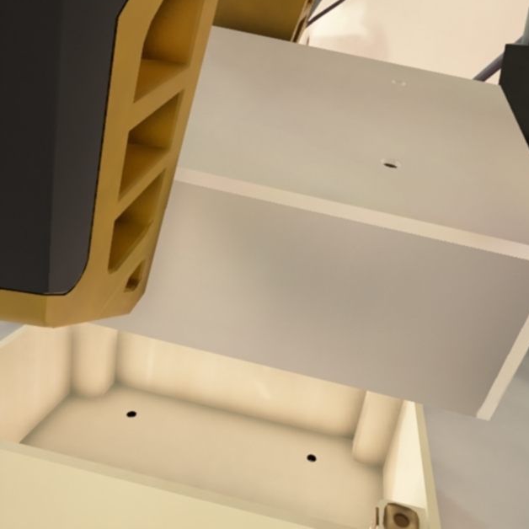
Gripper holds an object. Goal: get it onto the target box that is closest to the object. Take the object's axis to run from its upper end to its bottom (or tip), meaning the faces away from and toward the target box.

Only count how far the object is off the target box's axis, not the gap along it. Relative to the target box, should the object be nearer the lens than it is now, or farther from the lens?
Farther
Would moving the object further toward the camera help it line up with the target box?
No
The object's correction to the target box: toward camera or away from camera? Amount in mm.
Away from camera, 0.9 mm.
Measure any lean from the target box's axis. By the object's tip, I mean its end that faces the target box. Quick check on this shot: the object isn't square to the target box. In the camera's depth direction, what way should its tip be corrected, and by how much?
Toward the camera, 19°
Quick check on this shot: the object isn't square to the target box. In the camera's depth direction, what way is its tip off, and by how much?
Away from the camera, 19°
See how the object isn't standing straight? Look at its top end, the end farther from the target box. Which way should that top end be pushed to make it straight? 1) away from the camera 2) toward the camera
1
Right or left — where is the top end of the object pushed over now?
It is pushed over to the left.
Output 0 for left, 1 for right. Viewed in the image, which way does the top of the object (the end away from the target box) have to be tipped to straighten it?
1
